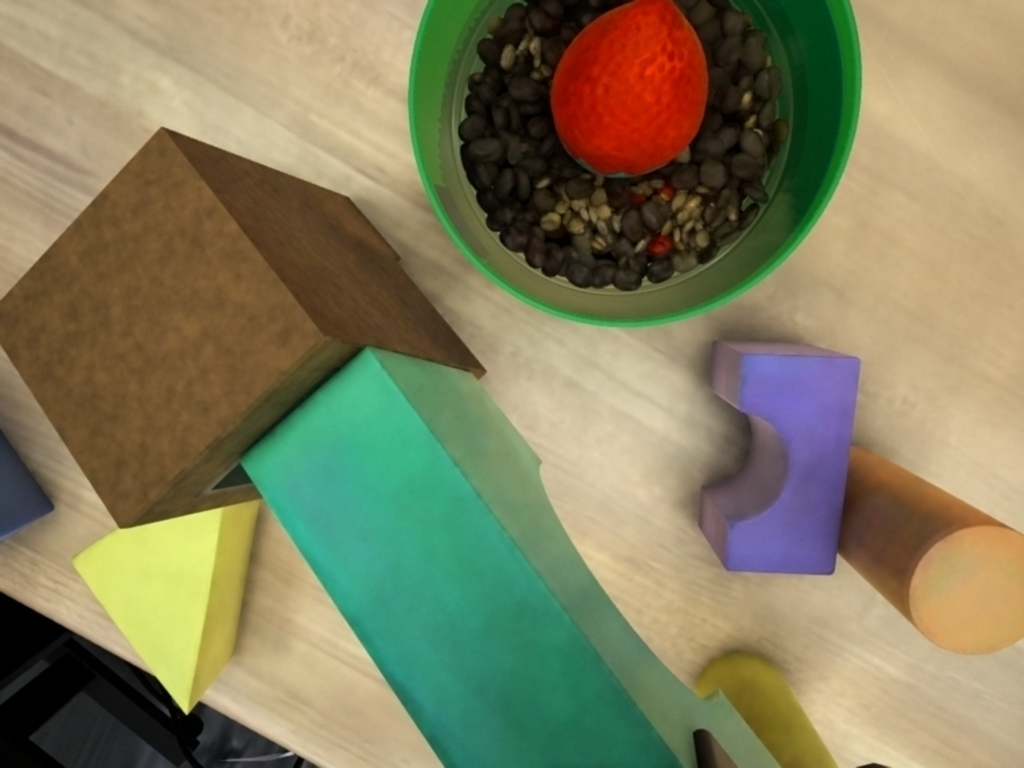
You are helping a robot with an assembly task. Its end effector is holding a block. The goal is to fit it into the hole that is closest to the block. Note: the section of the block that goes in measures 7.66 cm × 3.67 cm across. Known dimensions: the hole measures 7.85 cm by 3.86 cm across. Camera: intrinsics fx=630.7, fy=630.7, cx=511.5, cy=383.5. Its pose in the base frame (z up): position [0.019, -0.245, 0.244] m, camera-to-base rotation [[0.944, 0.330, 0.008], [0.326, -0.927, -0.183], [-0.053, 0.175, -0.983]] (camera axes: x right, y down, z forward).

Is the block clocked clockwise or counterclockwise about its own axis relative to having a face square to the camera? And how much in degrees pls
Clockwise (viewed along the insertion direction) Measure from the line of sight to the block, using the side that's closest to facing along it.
counterclockwise, 19°
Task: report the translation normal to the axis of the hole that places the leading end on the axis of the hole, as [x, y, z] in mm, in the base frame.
[-3.6, -9.0, -4.1]
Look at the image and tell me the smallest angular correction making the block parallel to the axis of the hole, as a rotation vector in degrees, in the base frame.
[0, 0, 1]
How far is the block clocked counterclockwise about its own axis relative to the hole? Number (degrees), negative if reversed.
-1
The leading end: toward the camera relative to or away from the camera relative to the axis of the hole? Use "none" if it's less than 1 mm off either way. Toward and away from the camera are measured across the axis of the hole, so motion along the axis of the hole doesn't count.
toward
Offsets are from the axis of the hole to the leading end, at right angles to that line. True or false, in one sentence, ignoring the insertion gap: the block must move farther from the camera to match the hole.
True, it must move farther from the camera.
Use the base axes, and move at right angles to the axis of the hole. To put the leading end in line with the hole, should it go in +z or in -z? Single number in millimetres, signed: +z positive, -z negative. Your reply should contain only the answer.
-4.1
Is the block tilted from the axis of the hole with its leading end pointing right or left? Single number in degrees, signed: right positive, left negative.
1
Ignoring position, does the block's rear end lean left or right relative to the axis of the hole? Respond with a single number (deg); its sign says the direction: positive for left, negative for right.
1
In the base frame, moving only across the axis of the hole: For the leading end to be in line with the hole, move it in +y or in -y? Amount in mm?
-y, 9.0 mm
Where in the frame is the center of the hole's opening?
(359, 427)
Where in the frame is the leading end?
(378, 405)
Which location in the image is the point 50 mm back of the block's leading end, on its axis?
(496, 562)
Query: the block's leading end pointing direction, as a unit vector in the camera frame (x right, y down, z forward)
[-0.62, -0.77, 0.18]
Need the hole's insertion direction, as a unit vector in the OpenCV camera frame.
[-0.63, -0.76, 0.18]
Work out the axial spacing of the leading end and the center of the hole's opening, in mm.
0.6 mm
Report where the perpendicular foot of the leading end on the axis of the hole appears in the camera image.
(360, 429)
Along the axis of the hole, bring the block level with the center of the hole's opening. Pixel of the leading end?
(377, 404)
